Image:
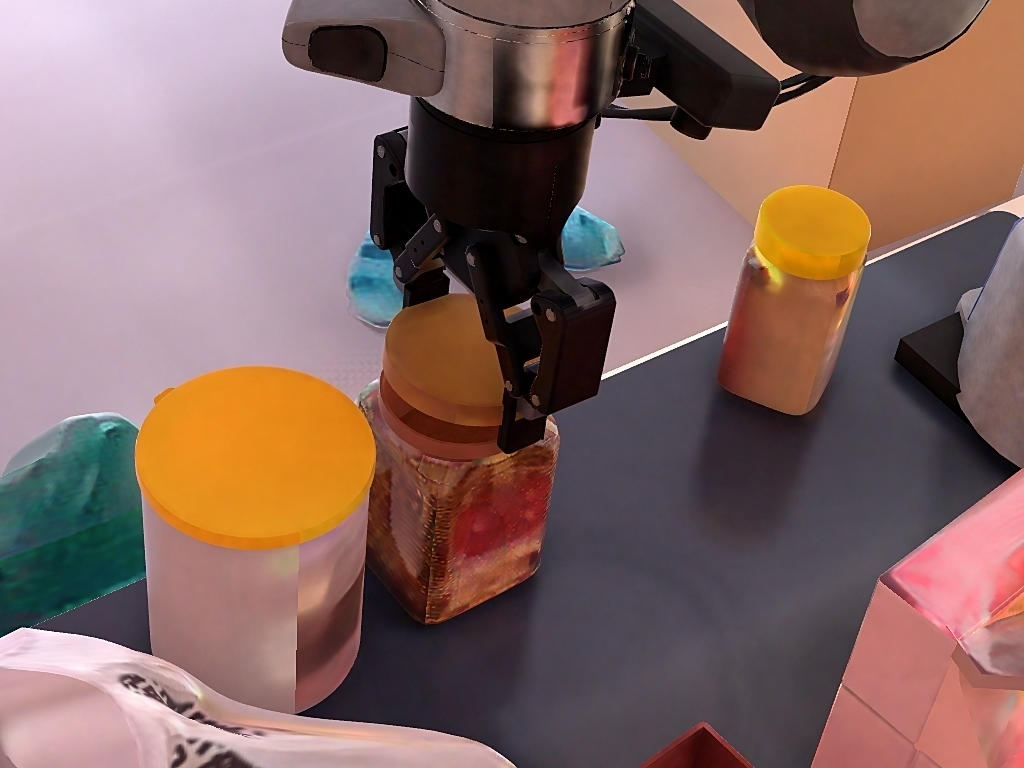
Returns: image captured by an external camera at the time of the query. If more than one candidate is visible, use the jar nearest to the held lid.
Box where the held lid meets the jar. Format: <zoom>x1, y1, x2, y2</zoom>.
<zoom>250, 180, 610, 540</zoom>
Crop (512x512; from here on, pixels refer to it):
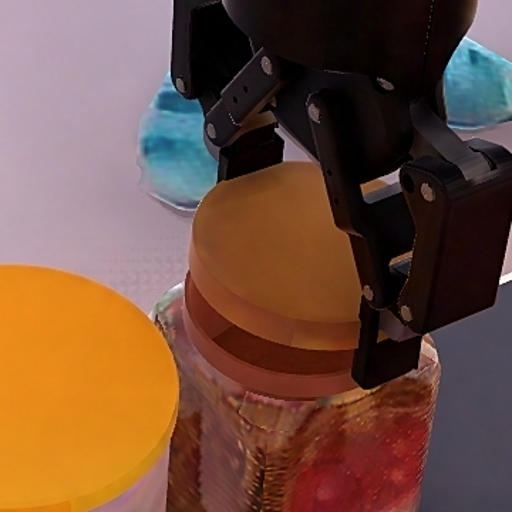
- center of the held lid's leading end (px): [312, 265]
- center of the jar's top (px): [299, 295]
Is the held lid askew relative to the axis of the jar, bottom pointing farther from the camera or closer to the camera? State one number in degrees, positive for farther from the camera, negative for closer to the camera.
-3.6
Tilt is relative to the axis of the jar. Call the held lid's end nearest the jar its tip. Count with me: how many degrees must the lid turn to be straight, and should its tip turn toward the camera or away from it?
3.6 degrees, away from the camera.
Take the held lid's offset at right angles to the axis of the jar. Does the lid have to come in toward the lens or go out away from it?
out
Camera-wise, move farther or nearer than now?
Farther
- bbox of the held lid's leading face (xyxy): [188, 186, 435, 349]
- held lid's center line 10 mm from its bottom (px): [316, 241]
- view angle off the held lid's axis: 49.8 degrees
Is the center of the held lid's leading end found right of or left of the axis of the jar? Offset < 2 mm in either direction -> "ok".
right
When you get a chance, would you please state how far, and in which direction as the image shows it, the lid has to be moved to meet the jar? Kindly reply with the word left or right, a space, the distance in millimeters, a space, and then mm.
left 3.2 mm
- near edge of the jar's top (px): [290, 378]
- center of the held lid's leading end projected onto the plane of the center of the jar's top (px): [308, 304]
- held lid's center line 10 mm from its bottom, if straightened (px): [315, 242]
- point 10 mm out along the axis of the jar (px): [301, 272]
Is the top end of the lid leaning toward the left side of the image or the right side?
Right side
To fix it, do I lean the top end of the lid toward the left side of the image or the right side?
Left side
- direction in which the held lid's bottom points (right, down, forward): [-0.14, 0.75, 0.65]
